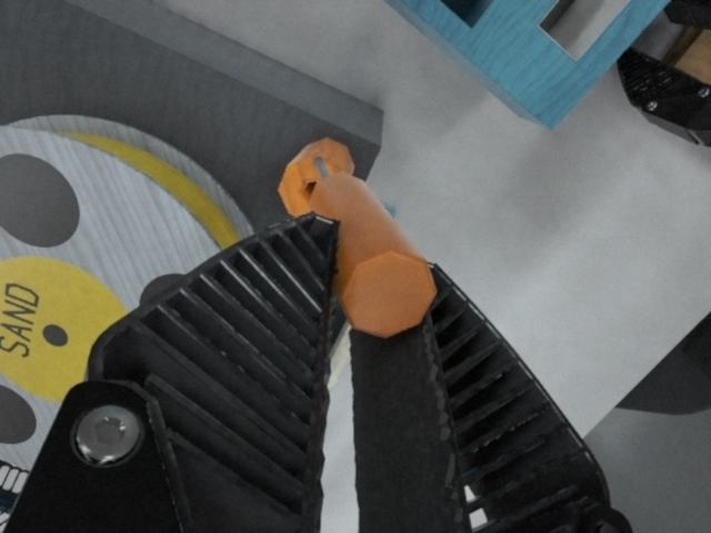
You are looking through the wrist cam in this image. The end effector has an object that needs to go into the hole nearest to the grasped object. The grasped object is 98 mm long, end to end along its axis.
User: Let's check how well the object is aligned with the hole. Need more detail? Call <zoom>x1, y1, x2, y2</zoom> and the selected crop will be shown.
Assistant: <zoom>250, 100, 380, 230</zoom>
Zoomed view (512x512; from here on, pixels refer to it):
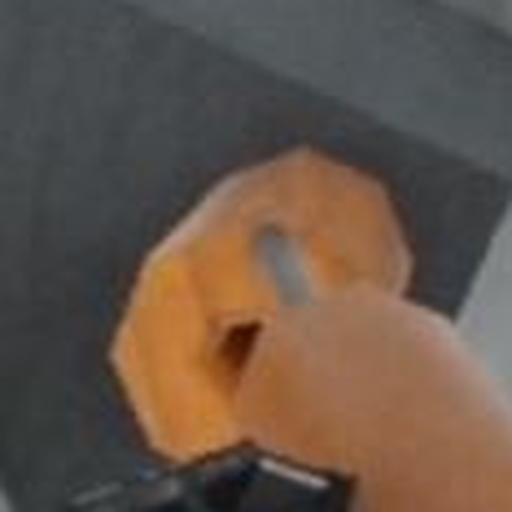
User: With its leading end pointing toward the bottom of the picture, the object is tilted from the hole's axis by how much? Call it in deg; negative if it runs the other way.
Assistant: -1
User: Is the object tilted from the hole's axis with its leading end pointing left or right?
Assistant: left
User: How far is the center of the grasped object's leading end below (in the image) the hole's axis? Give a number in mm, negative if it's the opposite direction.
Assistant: -10.9
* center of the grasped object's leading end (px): [267, 240]
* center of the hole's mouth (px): [244, 359]
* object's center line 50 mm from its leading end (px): [356, 410]
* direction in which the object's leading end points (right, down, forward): [-0.18, -0.40, 0.90]
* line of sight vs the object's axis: 13°
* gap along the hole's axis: 2.8 mm
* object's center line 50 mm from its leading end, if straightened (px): [154, 400]
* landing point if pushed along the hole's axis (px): [272, 234]
